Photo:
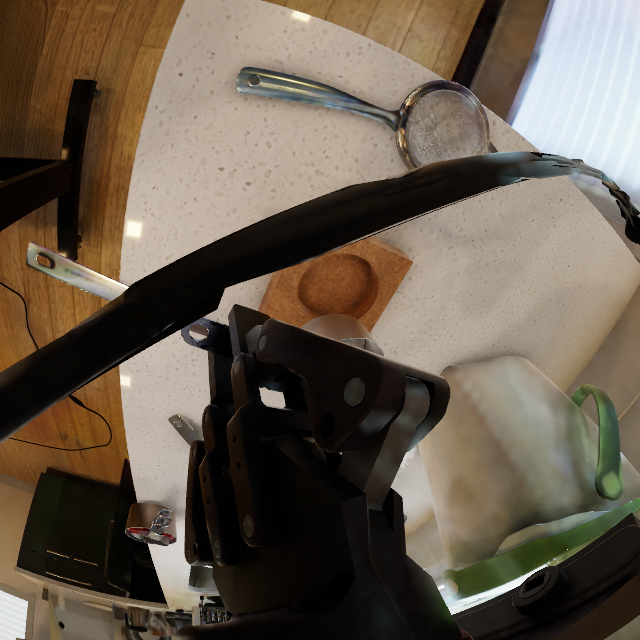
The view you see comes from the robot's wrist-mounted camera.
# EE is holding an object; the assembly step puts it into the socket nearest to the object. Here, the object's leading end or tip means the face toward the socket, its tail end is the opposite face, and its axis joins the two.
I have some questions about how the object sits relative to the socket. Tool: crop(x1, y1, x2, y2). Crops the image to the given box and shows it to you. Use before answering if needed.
crop(240, 220, 430, 410)
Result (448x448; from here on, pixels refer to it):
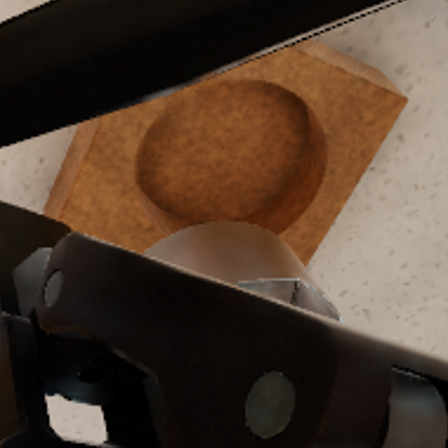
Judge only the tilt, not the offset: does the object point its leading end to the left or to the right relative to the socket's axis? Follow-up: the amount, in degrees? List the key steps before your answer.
Leading end at [208, 298]
10 mm back along its center line: [218, 323]
If it were straight, that would be at [216, 323]
The difference has a component of 1.7 px to the right
At about 3.93 px/mm, that's 1.7 / 3.93 = 0.4 mm
Its tail end leans asin(0.4 / 10) = 2° that way, so its leading end points to the left
So: Left, 2 degrees
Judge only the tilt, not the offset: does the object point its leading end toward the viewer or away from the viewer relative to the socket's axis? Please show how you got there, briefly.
If it were straight, the object would be seen about 41° from end-on
It's seen about 43° from end-on
Its tail end leans 43 - 41 = 2° away from the viewer, so its leading end points toward the viewer
So: Toward
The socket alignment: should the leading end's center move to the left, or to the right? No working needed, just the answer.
Right
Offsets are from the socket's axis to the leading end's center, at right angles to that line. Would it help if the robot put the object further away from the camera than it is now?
No
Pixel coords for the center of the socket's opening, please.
[232, 170]
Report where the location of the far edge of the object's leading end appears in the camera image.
[233, 358]
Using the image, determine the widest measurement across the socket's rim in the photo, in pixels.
197 px
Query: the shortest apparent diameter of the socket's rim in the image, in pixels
166 px
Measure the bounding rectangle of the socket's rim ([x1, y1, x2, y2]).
[135, 79, 327, 251]
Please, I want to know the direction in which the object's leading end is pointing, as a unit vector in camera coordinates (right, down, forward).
[-0.23, -0.58, 0.78]
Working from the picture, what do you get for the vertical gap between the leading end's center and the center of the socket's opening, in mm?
32.1 mm
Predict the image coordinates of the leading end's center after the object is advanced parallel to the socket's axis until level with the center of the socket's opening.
[187, 231]
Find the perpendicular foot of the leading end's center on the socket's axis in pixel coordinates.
[261, 232]
